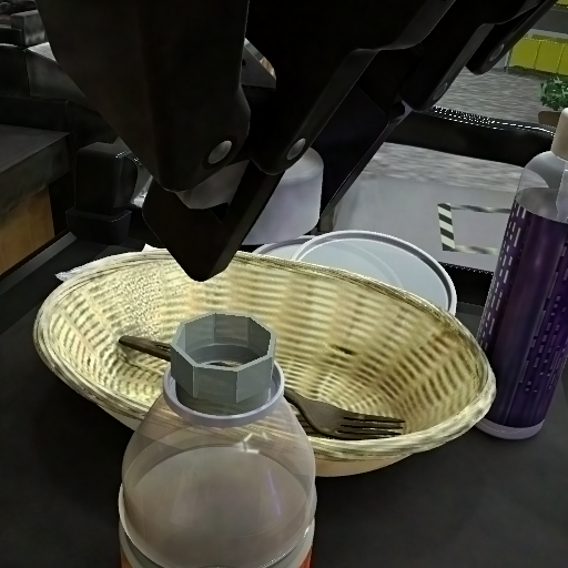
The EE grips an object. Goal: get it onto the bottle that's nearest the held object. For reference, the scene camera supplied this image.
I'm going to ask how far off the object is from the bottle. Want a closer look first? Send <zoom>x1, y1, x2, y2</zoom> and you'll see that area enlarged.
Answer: <zoom>50, 130, 390, 470</zoom>
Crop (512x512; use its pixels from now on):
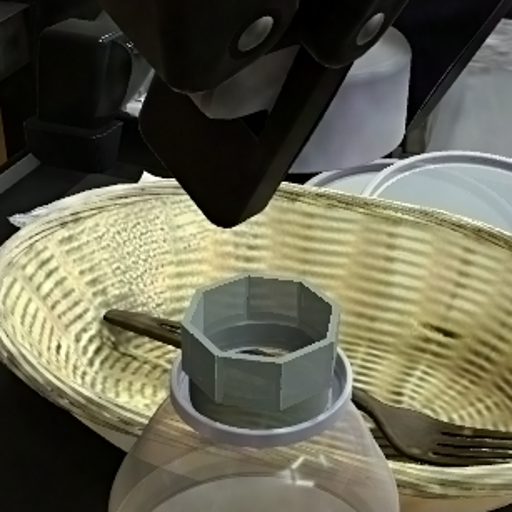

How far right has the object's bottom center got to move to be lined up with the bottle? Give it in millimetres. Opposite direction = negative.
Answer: -4.2

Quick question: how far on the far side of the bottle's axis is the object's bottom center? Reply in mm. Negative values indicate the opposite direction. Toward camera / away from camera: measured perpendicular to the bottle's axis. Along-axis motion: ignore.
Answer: -3.9
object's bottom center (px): (293, 123)
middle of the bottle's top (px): (262, 313)
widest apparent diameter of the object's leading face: 223 px
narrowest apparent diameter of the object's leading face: 92 px
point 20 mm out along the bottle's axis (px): (264, 215)
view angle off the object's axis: 66 degrees
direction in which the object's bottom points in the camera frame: [-0.06, 0.86, 0.51]
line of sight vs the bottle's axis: 55 degrees
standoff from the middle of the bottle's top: 38.5 mm
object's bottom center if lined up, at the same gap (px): (266, 112)
